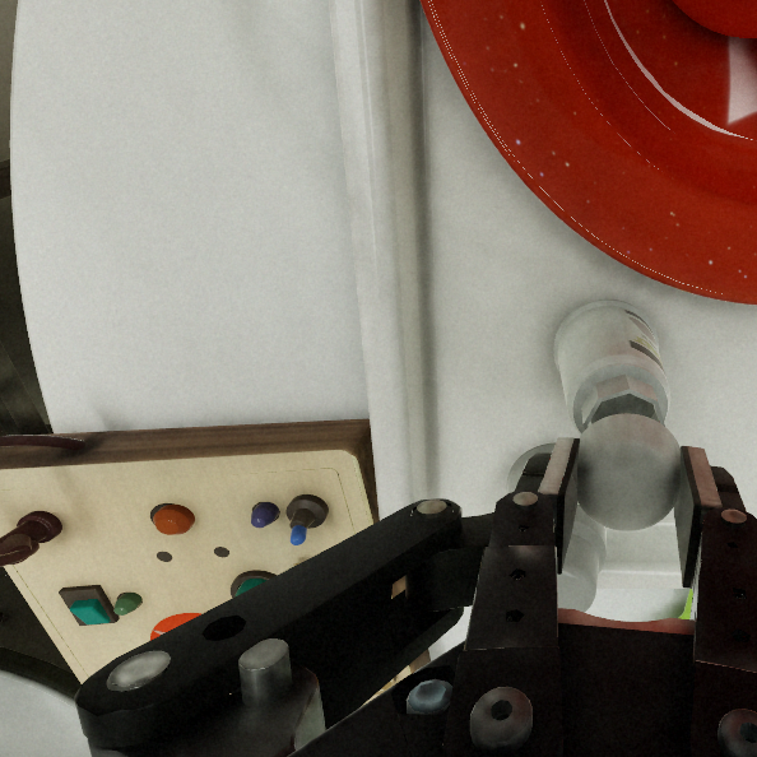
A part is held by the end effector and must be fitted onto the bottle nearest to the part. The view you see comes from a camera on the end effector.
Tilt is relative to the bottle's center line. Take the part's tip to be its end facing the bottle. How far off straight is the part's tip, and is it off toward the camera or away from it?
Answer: 4°, away from the camera
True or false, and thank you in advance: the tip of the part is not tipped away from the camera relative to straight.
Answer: False
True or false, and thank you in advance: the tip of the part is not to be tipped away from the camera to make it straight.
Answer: True
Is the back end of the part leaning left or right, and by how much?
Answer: Left, 8°
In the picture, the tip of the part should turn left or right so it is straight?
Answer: left
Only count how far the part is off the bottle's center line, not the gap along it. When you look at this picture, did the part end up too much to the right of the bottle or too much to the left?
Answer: left
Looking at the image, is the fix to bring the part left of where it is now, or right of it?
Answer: The fix is to bring it right.
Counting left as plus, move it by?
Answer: -1.7 mm
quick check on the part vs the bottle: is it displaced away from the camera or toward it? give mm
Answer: away from the camera, 3.2 mm
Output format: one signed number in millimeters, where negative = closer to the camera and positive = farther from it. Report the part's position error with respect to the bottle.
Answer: 3.2
